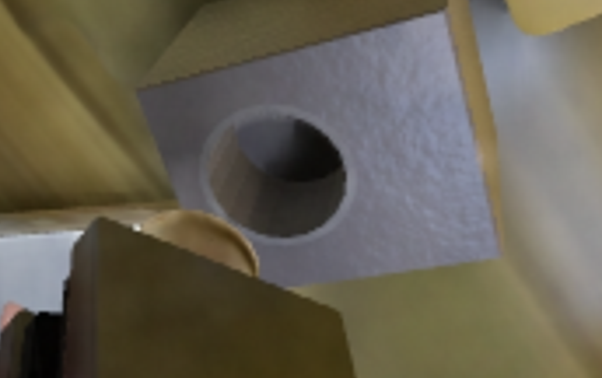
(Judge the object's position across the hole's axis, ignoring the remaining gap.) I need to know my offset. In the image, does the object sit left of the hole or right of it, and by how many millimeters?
Left of it, 4.1 mm
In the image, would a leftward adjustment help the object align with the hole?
No
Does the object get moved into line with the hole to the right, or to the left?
right
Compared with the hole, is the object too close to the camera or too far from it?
Too close
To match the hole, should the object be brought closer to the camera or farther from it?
Farther
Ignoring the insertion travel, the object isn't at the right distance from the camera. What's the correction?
Move it farther from the camera.
